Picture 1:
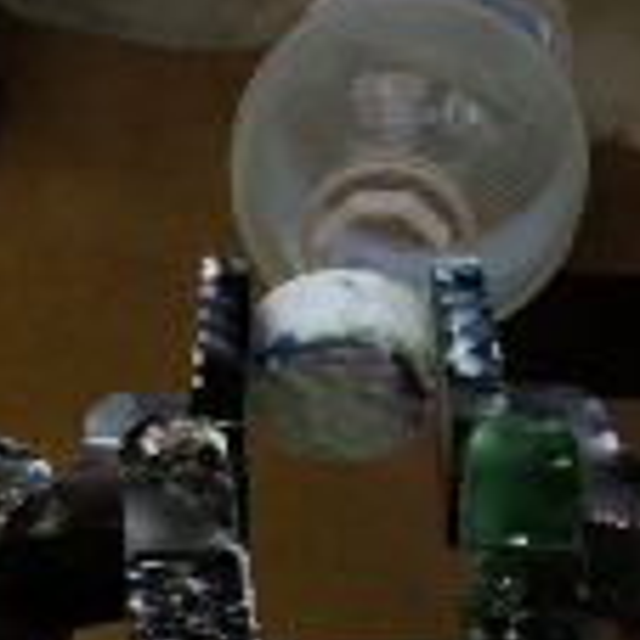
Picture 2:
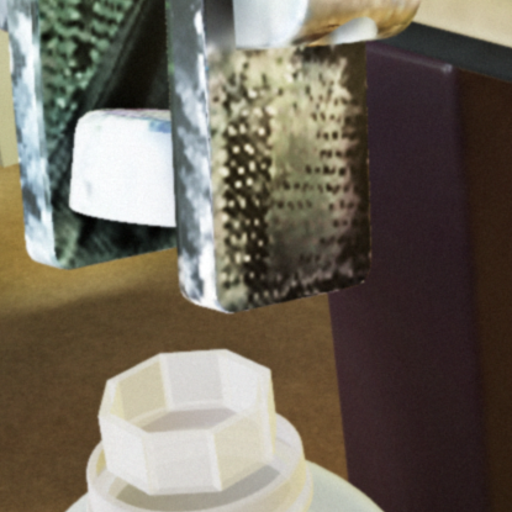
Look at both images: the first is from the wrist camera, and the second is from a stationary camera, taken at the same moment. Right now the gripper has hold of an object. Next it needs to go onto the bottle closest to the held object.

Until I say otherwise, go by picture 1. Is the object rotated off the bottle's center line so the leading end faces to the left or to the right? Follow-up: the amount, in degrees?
left, 12°
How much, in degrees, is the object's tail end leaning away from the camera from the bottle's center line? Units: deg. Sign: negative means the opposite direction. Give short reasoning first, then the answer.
Leading end at [343, 343]
10 mm back along its center line: [344, 394]
If it were straight, that would be at [334, 373]
The difference has a component of 19.6 px further from the camera
At about 6.83 px/mm, that's 19.6 / 6.83 = 2.9 mm
Its tail end leans asin(2.9 / 10) = 17° that way, so its leading end points nearer to the camera
Answer: 17
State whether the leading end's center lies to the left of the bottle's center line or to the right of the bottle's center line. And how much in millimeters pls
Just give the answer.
left, 2.0 mm
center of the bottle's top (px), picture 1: [380, 270]
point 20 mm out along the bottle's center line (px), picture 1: [365, 320]
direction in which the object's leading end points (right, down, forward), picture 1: [-0.04, -0.47, 0.88]
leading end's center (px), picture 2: [188, 214]
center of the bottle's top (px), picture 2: [185, 392]
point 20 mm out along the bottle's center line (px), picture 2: [163, 242]
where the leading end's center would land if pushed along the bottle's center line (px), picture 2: [212, 392]
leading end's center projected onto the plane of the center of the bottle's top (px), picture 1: [362, 282]
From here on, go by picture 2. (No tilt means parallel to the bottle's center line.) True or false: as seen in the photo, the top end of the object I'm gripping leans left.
False
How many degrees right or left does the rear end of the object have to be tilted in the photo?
12° left.
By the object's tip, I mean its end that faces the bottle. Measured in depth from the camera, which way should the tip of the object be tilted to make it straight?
Away from the camera
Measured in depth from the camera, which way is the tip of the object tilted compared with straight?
Toward the camera
